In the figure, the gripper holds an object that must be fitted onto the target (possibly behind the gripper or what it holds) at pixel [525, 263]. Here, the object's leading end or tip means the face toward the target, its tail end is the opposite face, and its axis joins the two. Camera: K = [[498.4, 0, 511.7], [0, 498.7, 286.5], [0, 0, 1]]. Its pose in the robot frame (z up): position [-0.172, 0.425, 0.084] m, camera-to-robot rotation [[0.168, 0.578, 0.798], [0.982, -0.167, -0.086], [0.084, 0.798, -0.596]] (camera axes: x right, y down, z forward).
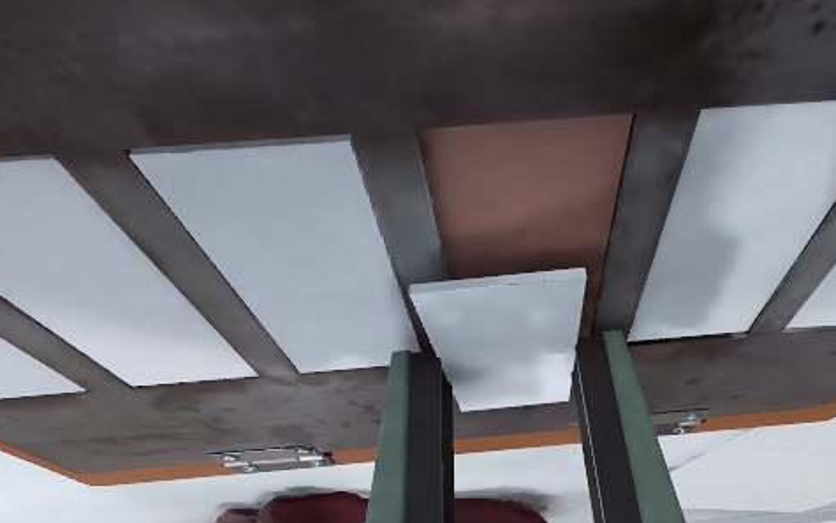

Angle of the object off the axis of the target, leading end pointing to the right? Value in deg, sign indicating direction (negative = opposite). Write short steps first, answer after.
Leading end at (508, 352)
10 mm back along its center line: (511, 389)
If it were straight, that would be at (511, 387)
The difference has a component of 0.2 px to the left
At about 3.97 px/mm, that's 0.2 / 3.97 = 0.1 mm
Its tail end leans asin(0.1 / 10) = 1° that way, so its leading end points to the right
Answer: 1
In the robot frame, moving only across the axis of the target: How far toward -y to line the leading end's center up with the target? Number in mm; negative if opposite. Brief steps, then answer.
Move to the right ≈ 6.6 mm, along [0.10, 0.99, 0.00]
Move away from the viewer ≈ -29.0 mm, along [0.99, -0.10, 0.00]
y: 6.6 × 0.99 + -29.0 × -0.1 = 9.4 mm
Answer: -9.4
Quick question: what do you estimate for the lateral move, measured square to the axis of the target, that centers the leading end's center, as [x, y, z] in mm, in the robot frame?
[-28.2, 9.5, 0.0]
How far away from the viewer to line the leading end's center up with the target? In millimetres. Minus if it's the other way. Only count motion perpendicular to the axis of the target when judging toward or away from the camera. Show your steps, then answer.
Leading end at (508, 352), target at (525, 263)
Gap along the axis ≈ 5.8 mm
Pushed straight on, it lands at (506, 334)
Its miss has a component of 67.3 px away from the viewer
Scale that way ≈ 2.32 px/mm
Offset = 67.3 / 2.32 = 29.0 mm
Answer: -29.0
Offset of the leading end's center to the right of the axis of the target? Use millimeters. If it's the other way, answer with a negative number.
-6.6
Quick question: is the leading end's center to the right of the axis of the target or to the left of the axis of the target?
left
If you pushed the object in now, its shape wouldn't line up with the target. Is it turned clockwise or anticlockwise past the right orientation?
It's turned anticlockwise past it.
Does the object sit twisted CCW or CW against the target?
It sits twisted 2° CCW.
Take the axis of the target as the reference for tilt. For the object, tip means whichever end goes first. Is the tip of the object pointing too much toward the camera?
Yes
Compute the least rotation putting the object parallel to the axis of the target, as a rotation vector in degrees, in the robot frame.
[-1, -5, 0]
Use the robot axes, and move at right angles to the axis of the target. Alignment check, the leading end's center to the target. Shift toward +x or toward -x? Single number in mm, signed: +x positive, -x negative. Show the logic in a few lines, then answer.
Move to the right ≈ 6.6 mm, along [0.10, 0.99, 0.00]
Move away from the viewer ≈ -29.0 mm, along [0.99, -0.10, 0.00]
x: 6.6 × 0.1 + -29.0 × 0.99 = -28.0 mm
Answer: -28.0
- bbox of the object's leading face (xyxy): [409, 267, 584, 404]
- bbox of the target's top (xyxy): [414, 105, 635, 354]
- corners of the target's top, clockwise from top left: (414, 120), (635, 105), (588, 343), (463, 354)
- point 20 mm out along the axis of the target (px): (536, 341)
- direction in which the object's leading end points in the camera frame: [-0.09, -0.85, 0.52]
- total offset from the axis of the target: 29.8 mm
